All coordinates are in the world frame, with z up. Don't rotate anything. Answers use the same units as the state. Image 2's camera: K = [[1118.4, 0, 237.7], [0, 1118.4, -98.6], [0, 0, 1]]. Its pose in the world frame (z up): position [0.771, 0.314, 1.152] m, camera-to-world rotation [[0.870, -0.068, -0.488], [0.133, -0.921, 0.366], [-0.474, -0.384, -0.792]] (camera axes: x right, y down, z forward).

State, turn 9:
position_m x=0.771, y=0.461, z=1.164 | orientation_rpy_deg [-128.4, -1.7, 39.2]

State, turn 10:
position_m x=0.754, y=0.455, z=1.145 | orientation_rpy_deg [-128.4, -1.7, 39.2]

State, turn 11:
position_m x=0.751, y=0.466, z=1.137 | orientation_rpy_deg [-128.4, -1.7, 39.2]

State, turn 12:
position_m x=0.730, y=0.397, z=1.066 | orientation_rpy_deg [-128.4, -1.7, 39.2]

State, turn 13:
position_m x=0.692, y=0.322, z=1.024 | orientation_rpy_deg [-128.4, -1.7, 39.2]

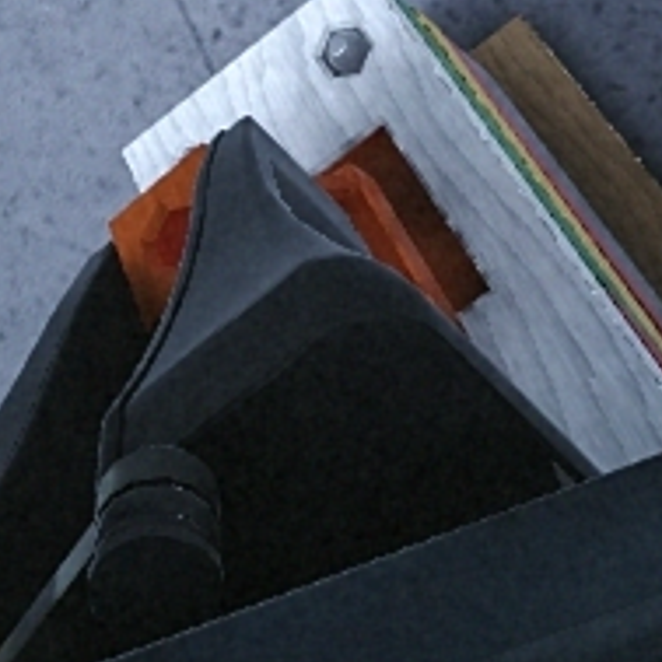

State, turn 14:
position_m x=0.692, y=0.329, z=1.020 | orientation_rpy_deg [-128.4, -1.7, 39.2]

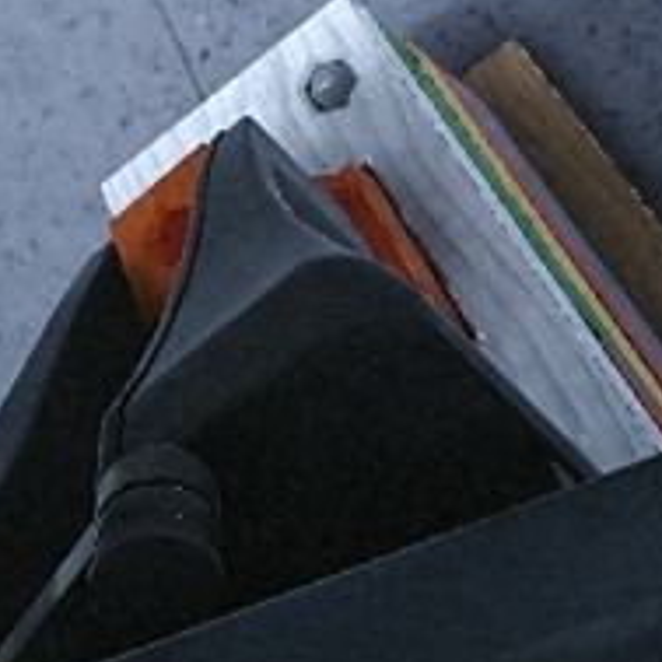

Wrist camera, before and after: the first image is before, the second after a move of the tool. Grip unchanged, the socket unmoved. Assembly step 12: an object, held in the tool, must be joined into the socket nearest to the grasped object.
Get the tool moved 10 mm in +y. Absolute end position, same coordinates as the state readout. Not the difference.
x=0.692, y=0.339, z=1.020
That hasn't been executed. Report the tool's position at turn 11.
x=0.751, y=0.466, z=1.137
